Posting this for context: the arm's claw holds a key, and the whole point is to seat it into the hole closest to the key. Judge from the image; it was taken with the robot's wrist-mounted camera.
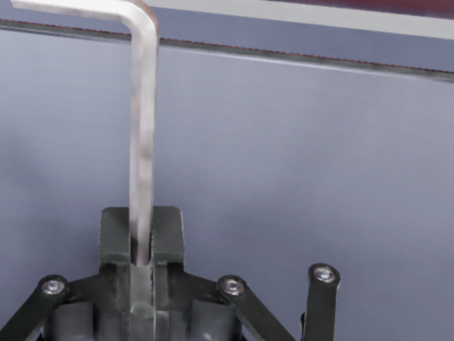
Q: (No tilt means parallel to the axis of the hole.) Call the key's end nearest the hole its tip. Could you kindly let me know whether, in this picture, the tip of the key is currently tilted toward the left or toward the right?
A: The tip is tilted toward the right.
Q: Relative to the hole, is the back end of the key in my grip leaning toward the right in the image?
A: No
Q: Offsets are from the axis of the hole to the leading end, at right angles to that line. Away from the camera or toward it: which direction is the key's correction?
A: Away from the camera.
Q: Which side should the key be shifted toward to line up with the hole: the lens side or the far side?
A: the far side
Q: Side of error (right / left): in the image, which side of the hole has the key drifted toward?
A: Left
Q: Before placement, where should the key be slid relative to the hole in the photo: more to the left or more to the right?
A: It should be slid more to the right.
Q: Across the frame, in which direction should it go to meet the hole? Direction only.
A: right
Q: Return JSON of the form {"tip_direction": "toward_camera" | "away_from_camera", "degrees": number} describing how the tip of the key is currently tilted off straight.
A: {"tip_direction": "away_from_camera", "degrees": 12}
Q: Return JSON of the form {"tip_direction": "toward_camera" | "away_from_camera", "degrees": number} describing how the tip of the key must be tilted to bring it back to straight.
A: {"tip_direction": "toward_camera", "degrees": 12}
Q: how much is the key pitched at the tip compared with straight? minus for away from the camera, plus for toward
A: -12°
